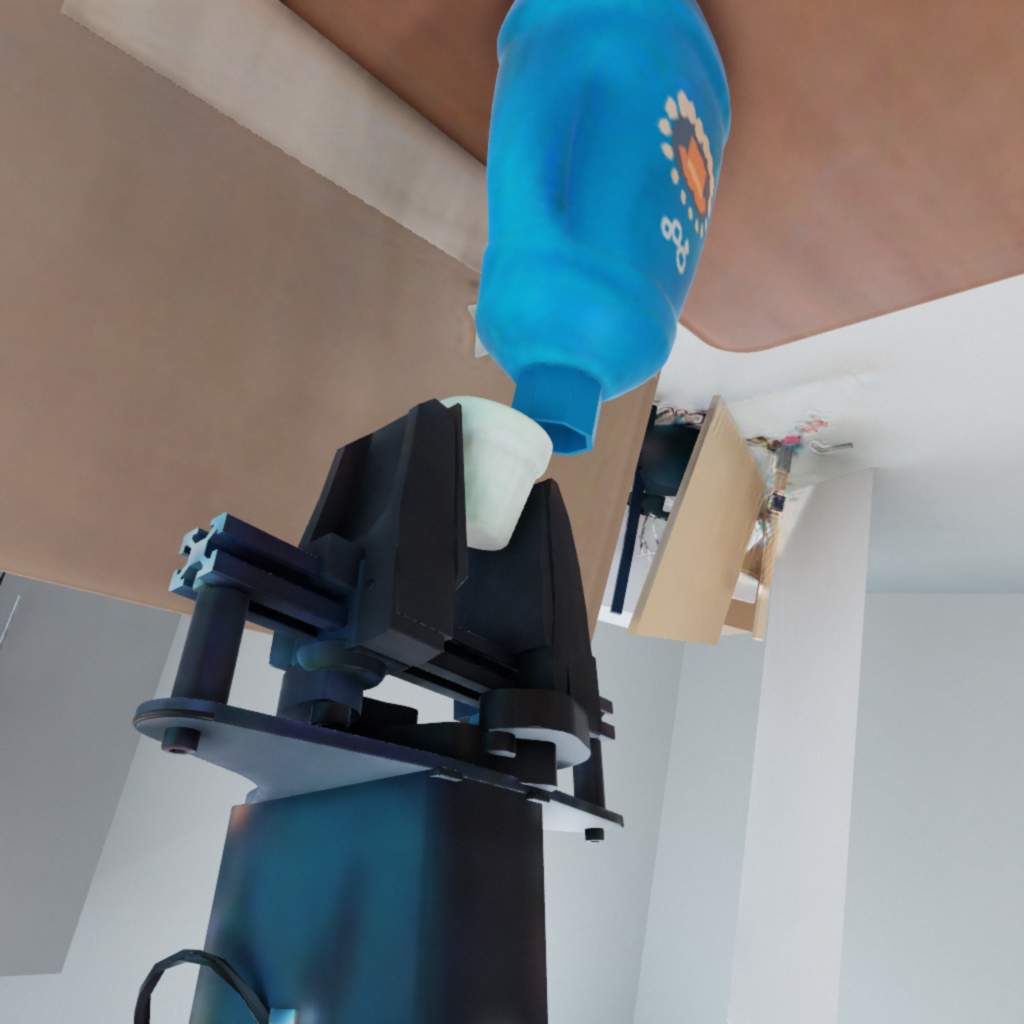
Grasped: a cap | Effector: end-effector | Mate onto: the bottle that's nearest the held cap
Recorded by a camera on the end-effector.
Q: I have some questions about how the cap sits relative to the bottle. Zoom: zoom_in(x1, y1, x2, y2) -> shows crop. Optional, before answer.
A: zoom_in(300, 230, 640, 570)
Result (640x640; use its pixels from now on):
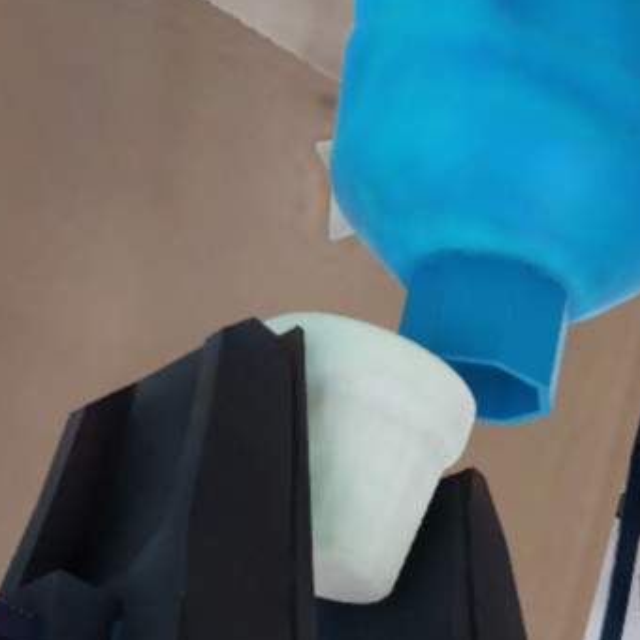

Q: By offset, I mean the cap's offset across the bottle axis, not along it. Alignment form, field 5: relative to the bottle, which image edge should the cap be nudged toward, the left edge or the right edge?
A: Right edge

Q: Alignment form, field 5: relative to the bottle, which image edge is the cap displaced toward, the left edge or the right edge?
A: Left edge

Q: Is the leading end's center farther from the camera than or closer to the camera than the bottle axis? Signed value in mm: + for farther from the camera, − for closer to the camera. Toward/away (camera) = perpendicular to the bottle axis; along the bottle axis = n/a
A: -13

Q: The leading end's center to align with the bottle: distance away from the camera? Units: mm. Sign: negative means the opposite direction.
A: 13

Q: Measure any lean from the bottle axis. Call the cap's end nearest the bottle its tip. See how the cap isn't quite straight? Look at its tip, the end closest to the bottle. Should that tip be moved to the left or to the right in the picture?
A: Left

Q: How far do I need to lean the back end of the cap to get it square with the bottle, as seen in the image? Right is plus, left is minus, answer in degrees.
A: 6°

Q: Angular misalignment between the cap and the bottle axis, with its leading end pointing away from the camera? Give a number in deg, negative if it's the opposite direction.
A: 2
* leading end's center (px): (366, 372)
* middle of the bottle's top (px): (472, 390)
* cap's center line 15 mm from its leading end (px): (322, 493)
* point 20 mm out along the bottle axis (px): (440, 546)
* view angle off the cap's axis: 67°
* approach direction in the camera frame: [0.20, -0.94, 0.27]
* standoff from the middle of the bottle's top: 6 mm
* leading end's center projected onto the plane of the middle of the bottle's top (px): (377, 325)
